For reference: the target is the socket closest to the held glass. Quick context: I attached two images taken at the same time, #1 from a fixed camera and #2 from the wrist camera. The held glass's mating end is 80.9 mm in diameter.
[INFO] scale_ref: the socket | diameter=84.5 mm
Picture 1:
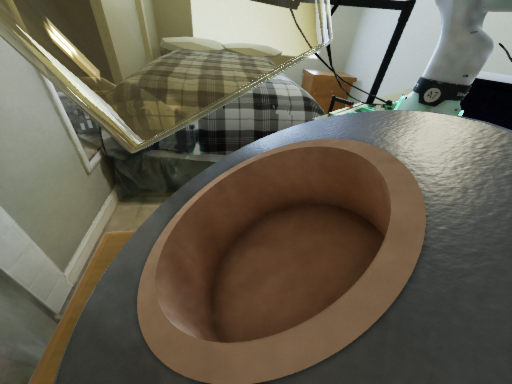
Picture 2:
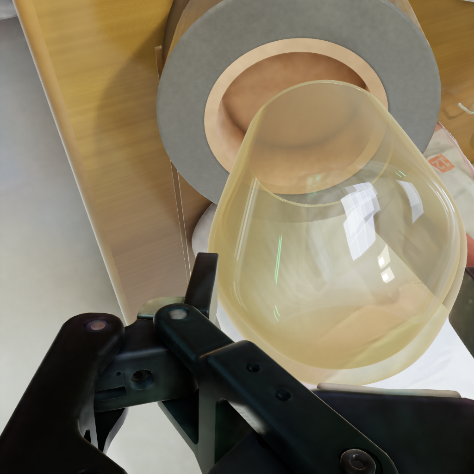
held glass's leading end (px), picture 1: (227, 99)
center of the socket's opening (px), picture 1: (255, 209)
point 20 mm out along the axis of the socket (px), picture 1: (229, 165)
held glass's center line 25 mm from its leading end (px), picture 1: (183, 12)
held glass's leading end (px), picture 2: (317, 149)
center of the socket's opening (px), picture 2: (294, 127)
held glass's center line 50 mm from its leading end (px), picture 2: (327, 219)
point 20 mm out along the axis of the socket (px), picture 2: (295, 149)
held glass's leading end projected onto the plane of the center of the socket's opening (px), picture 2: (313, 106)
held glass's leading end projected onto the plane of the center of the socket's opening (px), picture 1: (269, 182)

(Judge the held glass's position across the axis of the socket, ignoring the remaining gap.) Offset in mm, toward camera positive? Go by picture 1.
-12.1 mm

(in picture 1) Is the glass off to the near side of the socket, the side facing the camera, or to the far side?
far

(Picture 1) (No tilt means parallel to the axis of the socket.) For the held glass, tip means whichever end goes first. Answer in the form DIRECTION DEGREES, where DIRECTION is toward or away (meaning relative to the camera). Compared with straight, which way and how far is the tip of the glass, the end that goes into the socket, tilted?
toward 4

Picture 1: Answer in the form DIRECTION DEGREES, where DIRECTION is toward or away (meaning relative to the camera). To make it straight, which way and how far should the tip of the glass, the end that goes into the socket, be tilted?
away 4

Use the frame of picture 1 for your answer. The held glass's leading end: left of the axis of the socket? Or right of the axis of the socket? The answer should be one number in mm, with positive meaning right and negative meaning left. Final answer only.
9.8

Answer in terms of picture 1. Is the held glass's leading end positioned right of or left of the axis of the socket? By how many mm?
right, 9.8 mm

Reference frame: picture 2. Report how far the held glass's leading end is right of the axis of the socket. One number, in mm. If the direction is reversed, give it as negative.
10.8

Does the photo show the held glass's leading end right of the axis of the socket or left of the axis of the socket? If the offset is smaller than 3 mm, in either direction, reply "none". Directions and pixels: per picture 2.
right
